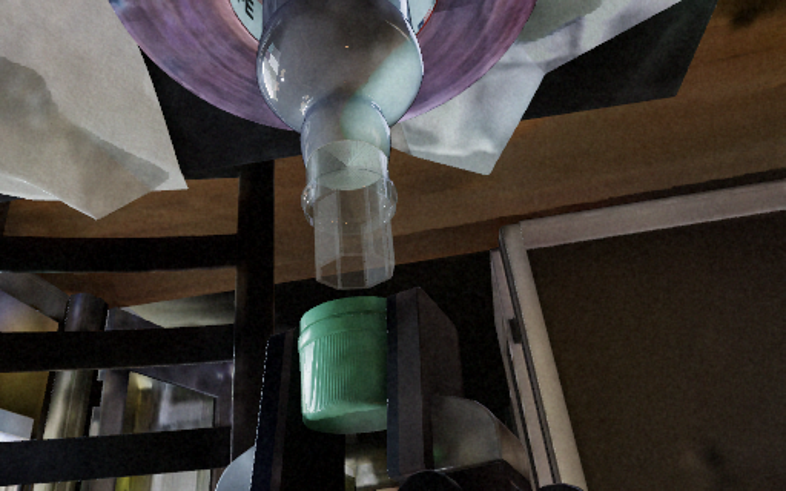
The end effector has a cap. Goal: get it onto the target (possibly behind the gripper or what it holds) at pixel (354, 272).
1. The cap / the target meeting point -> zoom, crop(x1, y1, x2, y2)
crop(230, 180, 540, 490)
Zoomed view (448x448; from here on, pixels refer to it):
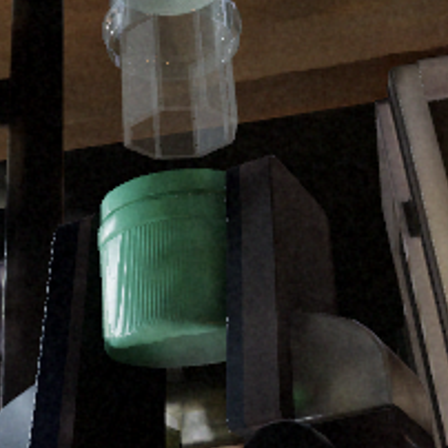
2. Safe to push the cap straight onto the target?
No. Move the cap 4.8 mm to the far side. Then push it straight on.
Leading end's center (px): (181, 202)
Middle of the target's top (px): (180, 134)
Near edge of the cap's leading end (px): (178, 168)
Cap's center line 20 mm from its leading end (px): (191, 330)
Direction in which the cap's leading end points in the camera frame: [-0.11, -0.86, 0.50]
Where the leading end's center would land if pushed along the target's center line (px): (175, 121)
